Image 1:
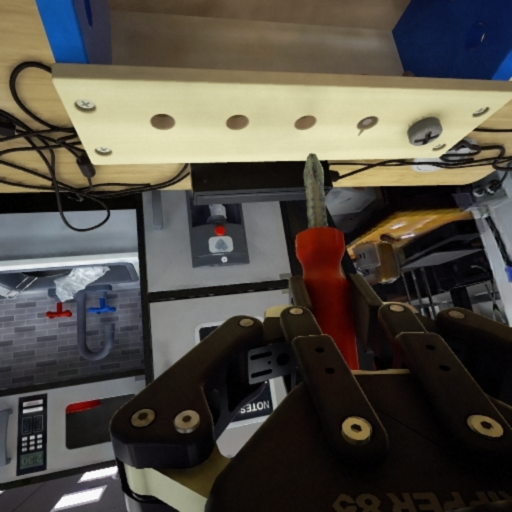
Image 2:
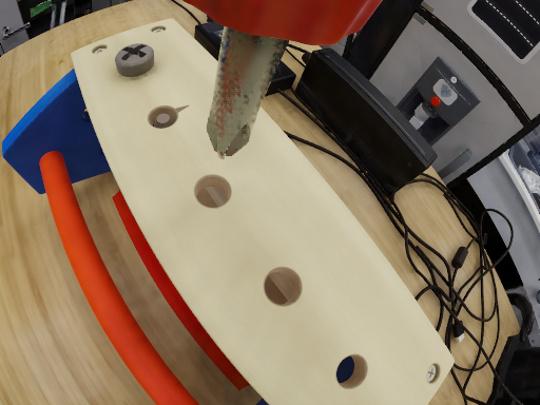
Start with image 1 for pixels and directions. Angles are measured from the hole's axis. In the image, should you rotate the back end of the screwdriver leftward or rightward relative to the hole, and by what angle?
Rightward, 5°
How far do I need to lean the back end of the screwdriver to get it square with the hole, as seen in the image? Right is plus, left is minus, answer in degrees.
5°
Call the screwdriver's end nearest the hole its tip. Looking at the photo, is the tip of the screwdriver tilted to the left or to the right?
To the right.
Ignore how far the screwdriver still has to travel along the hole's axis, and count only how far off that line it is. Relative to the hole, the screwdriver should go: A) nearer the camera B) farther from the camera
A
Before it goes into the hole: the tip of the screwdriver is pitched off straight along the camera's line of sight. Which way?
Away from the lens
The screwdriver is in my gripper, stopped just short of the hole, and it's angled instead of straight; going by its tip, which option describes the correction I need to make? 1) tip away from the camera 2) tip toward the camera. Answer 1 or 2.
2
